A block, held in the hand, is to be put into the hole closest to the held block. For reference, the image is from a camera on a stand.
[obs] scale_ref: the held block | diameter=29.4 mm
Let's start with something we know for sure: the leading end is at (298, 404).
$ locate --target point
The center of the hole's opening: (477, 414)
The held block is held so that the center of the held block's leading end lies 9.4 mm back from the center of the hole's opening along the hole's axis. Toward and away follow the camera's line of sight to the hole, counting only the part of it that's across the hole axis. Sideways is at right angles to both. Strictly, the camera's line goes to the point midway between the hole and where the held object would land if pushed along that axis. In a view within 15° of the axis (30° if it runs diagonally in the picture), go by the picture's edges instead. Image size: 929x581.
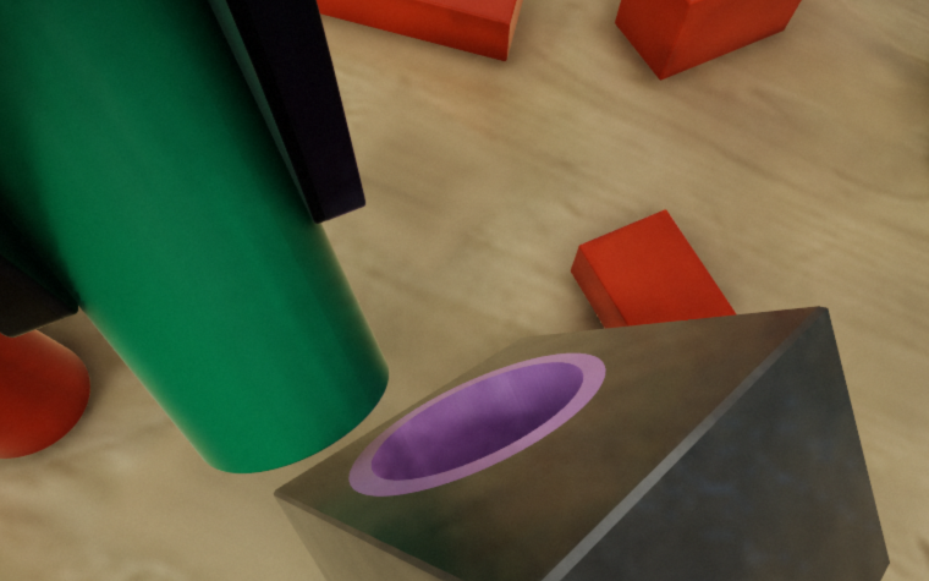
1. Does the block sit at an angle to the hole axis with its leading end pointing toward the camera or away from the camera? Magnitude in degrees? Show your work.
If it were straight, the block would be seen about 81° from end-on
It's seen about 60° from end-on
Its rear end leans 81 - 60 = 21° toward the camera, so its leading end points away from the camera
So: Away, 21°
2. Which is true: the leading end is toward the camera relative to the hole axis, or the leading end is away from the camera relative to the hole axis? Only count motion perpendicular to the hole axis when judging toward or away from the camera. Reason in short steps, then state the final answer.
Leading end at (298, 404), hole at (477, 414)
Gap along the axis ≈ 9.4 mm
Pushed straight in, it lands at (327, 455)
Its miss has a component of 31.3 px away from the camera
Scale that way ≈ 1.85 px/mm
Offset = 31.3 / 1.85 = 16.9 mm
So: Away
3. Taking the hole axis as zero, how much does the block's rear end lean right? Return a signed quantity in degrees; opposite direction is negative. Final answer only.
+1
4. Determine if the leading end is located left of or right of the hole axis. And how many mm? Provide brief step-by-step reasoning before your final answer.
Leading end at (298, 404), hole at (477, 414)
Gap along the axis ≈ 9.4 mm
Pushed straight in, it lands at (327, 455)
Its miss has a component of 151.6 px left
Scale that way ≈ 6.89 px/mm
Offset = 151.6 / 6.89 = 22.0 mm
So: Left, 22.0 mm
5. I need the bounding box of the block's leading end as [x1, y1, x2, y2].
[200, 347, 390, 475]
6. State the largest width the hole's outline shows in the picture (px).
232 px
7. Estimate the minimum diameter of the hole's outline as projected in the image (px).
71 px
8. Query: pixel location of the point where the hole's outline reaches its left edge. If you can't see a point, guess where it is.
(371, 469)
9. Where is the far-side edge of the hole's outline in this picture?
(453, 393)
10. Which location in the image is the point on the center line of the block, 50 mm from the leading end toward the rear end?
(72, 39)
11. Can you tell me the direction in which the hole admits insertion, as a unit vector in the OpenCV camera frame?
[0.37, 0.88, 0.30]
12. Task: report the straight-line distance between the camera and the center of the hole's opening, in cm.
8.4 cm
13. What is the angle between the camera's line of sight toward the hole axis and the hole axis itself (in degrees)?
72°
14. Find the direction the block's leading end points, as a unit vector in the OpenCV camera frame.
[0.20, 0.78, 0.60]
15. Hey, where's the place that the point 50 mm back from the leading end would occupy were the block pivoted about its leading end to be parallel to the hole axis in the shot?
(104, 65)
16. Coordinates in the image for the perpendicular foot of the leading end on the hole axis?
(449, 355)
